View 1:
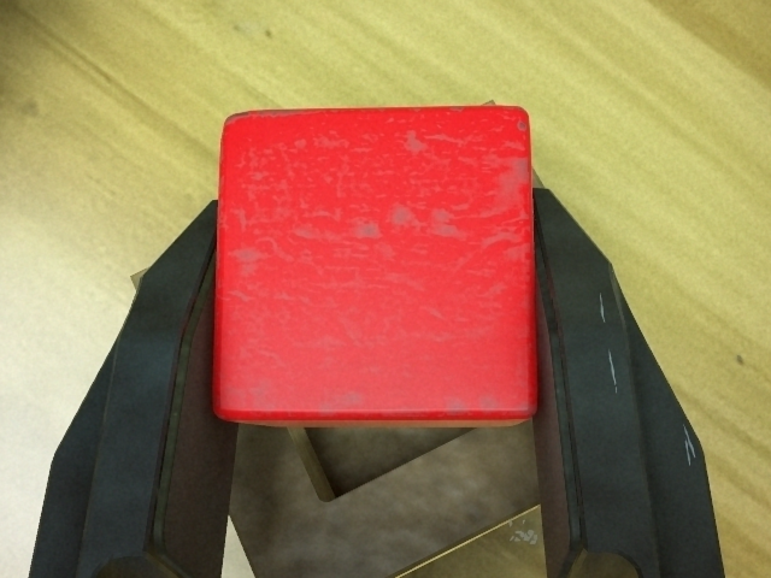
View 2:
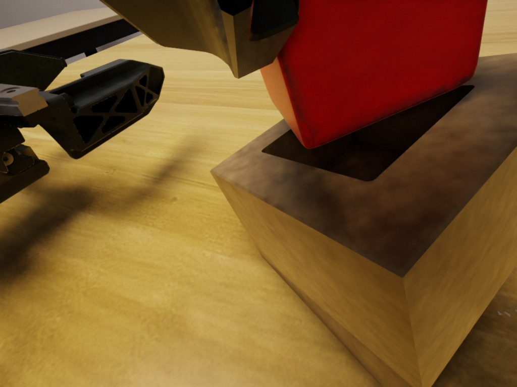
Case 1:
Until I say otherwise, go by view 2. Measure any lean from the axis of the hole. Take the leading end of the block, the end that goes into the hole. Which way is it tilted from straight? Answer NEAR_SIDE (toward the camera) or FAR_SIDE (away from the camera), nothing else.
FAR_SIDE
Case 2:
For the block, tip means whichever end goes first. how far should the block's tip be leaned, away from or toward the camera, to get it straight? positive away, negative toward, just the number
-5°
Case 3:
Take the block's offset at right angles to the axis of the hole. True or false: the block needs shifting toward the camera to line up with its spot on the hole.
True
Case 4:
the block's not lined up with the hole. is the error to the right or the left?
to the right
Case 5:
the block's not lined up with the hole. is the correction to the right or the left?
to the left
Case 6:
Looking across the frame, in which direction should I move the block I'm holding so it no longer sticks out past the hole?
To the left.
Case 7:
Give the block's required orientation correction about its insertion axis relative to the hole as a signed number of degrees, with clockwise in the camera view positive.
-26°
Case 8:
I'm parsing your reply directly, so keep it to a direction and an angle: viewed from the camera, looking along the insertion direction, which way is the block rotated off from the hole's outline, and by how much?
clockwise 26°
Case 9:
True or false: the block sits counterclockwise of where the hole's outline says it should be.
False.
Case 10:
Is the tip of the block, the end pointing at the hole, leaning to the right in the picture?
No
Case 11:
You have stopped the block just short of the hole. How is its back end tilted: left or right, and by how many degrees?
Right, 4°
